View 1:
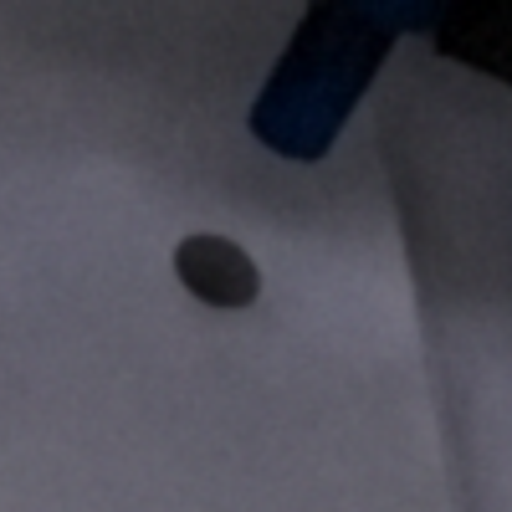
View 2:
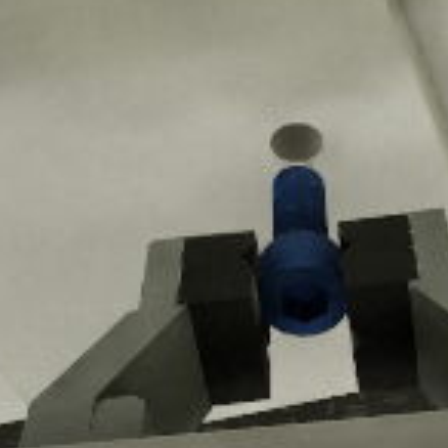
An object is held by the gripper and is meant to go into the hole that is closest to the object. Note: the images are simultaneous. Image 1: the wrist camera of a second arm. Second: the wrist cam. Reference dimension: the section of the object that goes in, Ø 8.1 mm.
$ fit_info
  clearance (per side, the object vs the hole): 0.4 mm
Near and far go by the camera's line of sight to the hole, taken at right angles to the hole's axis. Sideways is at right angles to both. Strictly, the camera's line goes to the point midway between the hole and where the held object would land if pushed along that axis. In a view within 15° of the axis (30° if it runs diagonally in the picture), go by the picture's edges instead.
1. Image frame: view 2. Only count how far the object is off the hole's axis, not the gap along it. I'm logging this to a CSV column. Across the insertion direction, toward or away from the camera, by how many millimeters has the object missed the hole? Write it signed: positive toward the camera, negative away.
7.0
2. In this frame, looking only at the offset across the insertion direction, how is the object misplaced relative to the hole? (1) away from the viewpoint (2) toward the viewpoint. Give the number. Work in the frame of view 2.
2
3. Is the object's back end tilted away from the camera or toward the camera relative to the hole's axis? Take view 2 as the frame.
toward
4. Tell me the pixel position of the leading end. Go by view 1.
(287, 133)
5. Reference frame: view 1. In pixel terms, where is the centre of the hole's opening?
(218, 270)
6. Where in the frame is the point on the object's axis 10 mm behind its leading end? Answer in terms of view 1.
(328, 63)
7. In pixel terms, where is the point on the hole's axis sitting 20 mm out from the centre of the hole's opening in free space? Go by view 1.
(292, 165)
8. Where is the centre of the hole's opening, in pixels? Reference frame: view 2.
(296, 143)
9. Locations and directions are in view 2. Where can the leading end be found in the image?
(298, 185)
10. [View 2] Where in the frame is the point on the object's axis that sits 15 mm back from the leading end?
(301, 243)
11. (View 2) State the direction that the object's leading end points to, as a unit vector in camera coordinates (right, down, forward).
[0.04, -0.52, 0.85]
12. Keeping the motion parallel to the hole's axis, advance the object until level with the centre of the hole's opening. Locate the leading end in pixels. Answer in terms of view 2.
(295, 113)
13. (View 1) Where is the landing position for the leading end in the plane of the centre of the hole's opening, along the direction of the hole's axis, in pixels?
(227, 220)
